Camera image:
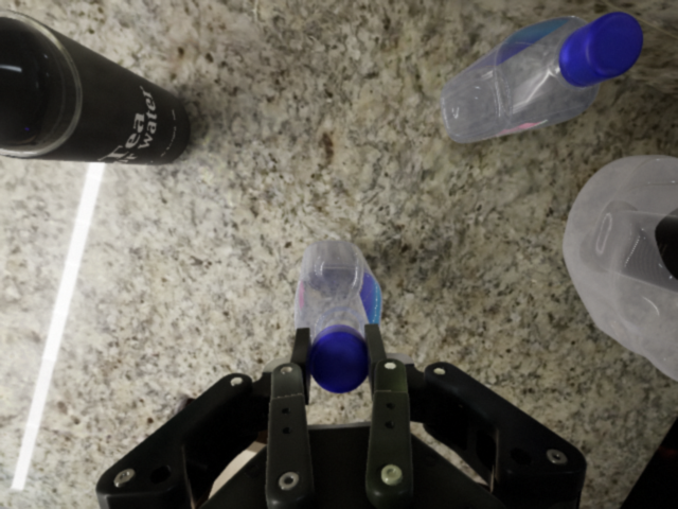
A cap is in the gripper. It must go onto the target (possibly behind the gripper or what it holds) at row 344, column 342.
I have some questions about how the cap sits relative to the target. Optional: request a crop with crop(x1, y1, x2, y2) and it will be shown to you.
crop(280, 300, 390, 410)
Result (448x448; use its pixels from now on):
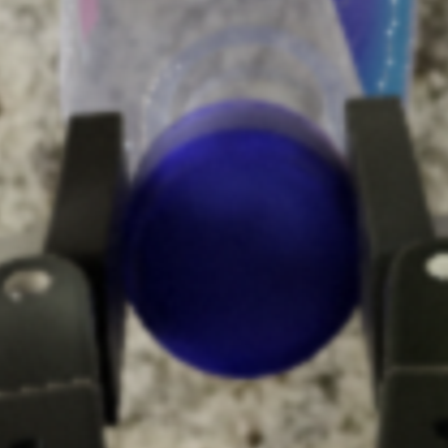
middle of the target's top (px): x=256, y=179
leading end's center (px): x=243, y=214
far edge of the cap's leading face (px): x=255, y=330
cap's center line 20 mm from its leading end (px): x=244, y=255
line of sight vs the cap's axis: 14°
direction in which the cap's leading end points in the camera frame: [-0.01, 0.02, 1.00]
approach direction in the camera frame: [-0.05, -0.22, 0.98]
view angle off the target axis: 27°
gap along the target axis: 15.1 mm
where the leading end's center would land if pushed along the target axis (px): x=238, y=163
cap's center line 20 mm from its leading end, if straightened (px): x=250, y=294

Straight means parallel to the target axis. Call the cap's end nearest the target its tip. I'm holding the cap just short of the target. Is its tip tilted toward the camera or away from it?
Away from the camera.

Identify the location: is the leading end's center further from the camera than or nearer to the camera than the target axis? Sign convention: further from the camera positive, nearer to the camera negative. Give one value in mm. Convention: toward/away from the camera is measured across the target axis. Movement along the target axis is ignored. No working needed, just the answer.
-2.8
